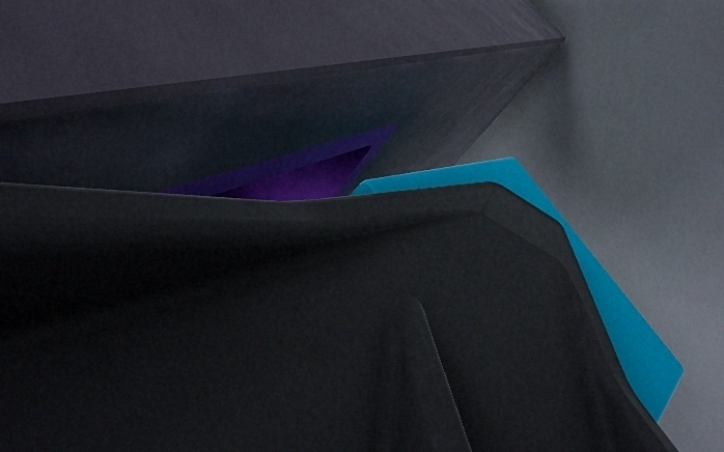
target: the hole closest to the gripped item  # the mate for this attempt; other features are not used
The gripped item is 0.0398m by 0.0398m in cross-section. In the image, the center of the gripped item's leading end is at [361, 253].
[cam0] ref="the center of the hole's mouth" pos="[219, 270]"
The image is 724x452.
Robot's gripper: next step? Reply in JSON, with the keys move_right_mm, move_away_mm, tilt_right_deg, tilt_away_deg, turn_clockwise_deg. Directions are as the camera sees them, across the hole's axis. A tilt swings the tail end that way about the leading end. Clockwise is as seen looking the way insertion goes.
{"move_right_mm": -16.8, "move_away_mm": 1.7, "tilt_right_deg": 7, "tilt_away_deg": 3, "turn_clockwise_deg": -3}

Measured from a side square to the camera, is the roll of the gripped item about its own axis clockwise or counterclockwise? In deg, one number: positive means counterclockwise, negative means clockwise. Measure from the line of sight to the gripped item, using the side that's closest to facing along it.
36
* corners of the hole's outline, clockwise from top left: [153, 214], [374, 143], [254, 299], [45, 411]
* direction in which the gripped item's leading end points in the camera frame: [-0.58, -0.79, 0.20]
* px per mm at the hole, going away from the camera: 2.1
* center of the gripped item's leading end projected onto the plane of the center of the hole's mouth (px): [306, 192]
